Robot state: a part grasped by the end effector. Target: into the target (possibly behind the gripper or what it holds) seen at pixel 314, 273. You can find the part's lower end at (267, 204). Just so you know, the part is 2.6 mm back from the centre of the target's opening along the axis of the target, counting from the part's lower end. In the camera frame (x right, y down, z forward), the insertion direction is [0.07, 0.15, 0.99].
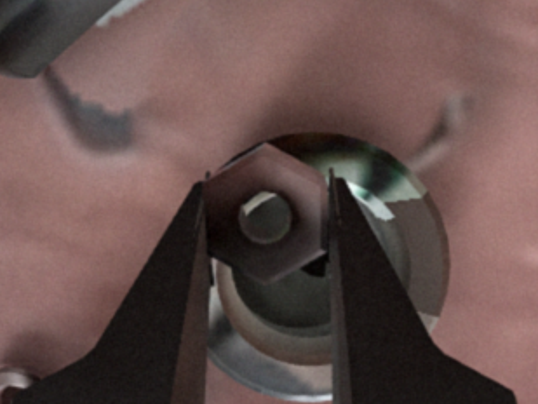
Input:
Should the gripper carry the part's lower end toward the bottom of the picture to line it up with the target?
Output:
yes
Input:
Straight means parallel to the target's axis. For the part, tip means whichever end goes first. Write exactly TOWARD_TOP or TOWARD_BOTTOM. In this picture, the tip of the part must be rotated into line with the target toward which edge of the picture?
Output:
TOWARD_BOTTOM
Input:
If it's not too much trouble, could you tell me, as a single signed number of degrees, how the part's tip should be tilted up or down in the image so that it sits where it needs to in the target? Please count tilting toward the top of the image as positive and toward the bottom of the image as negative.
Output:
-6.8°
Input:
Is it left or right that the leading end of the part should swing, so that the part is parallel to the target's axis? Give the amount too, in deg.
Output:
right, 0.4°
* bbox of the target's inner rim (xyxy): [219, 178, 408, 363]
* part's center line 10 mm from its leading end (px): (264, 219)
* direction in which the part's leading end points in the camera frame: [0.06, 0.03, 1.00]
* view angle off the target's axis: 10.1°
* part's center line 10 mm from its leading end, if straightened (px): (264, 208)
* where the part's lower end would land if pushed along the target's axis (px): (267, 203)
